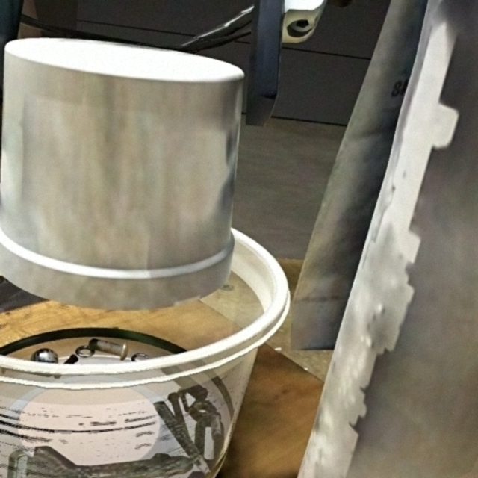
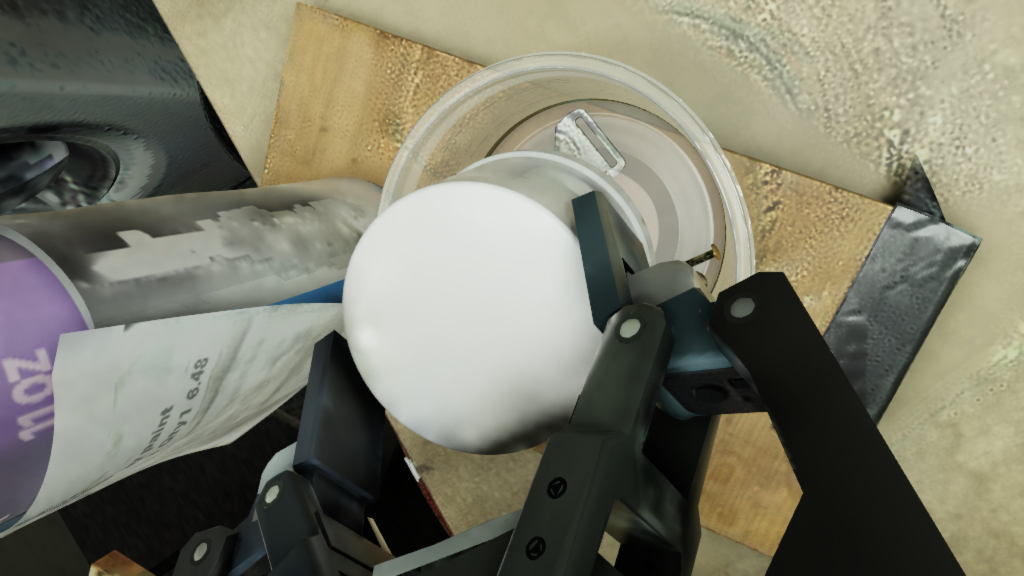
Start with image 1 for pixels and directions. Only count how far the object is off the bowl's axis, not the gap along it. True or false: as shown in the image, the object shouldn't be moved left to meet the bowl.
False

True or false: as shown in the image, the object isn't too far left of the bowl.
True

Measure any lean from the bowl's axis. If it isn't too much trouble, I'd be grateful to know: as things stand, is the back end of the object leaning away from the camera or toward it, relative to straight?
Away
